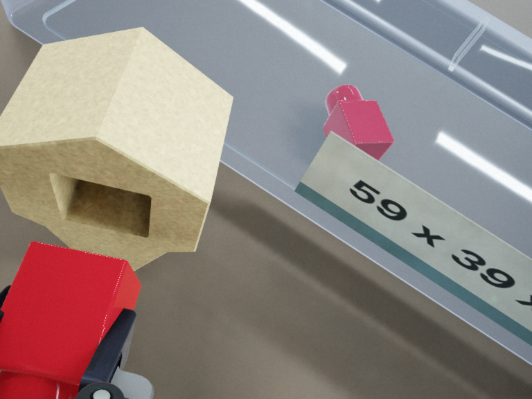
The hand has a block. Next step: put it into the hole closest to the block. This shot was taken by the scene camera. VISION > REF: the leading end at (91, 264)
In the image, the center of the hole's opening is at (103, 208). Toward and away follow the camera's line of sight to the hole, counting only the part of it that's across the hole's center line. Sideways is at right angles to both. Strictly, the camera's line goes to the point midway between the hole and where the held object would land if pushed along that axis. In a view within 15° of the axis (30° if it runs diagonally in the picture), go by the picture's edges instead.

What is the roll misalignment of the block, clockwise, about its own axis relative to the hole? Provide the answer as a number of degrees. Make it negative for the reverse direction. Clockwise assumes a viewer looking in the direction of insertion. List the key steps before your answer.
Across its leading end, its midline runs from (46, 255) to (135, 273)
Matched to the hole, that would run from (45, 253) to (136, 275)
So it's rolled about 8° counterclockwise
Final answer: -8
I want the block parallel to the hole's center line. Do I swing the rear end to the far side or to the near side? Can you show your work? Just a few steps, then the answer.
If it were straight, the block would be seen about 71° from end-on
It's seen about 77° from end-on
Its rear end leans 77 - 71 = 6° to the far side, so its leading end points to the near side
Final answer: near side
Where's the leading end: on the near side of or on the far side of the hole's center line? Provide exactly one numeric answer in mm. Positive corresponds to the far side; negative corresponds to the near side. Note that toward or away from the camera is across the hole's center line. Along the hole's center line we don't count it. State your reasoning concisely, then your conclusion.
Leading end at (91, 264), hole at (103, 208)
Gap along the axis ≈ 23.5 mm
Pushed straight in, it lands at (111, 208)
Its miss has a component of 2.8 px to the near side
Scale that way ≈ 1.18 px/mm
Offset = 2.8 / 1.18 = 2.4 mm
Final answer: -2.4
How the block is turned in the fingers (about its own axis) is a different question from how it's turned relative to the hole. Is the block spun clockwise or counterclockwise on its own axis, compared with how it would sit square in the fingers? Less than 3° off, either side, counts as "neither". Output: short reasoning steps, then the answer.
Across its leading end, its midline runs from (46, 255) to (135, 273)
Square in the fingers, that would run from (45, 253) to (136, 275)
So it's rolled about 7° counterclockwise
Final answer: counterclockwise
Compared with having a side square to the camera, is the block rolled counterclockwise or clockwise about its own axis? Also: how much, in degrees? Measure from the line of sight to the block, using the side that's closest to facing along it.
19° counterclockwise
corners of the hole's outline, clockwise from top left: (48, 172), (151, 196), (148, 238), (61, 219)
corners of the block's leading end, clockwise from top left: (29, 239), (127, 259), (142, 285), (60, 268)
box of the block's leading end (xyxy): [29, 239, 142, 285]
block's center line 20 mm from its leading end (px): (70, 321)
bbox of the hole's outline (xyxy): [48, 172, 151, 238]
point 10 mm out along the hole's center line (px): (95, 231)
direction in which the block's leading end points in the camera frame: [0.17, -0.88, 0.44]
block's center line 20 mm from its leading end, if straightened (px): (71, 320)
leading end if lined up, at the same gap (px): (82, 264)
